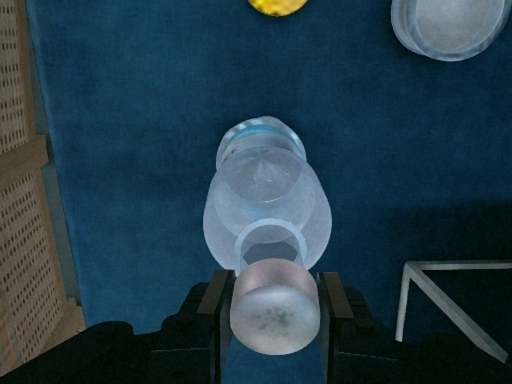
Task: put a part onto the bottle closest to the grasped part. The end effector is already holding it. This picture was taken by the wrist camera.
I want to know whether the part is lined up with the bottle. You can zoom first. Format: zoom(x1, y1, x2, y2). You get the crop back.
zoom(180, 160, 380, 360)
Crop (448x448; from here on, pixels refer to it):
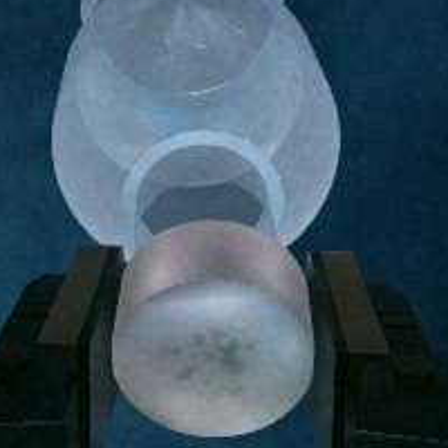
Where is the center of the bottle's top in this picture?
[201, 204]
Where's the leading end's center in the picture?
[213, 298]
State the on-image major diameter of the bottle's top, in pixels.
165 px
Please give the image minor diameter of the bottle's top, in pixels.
144 px
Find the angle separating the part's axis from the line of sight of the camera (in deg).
38.1 degrees
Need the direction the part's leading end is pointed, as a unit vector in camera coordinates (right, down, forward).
[0.05, -0.43, 0.90]
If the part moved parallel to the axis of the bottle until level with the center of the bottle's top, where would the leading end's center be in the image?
[203, 202]
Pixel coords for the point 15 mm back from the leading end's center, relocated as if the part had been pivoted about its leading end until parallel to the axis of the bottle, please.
[219, 358]
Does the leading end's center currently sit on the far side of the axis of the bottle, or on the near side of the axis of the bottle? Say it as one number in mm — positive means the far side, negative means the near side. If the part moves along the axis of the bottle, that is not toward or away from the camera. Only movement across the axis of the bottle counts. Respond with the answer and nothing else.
-0.5
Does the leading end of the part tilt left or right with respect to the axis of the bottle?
right
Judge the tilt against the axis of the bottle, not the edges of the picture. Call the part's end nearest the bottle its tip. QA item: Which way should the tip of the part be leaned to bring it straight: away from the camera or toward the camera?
The tip should be leaned 3.5° away from the camera.
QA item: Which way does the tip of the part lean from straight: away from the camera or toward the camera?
The tip leans 3.5° toward the camera.
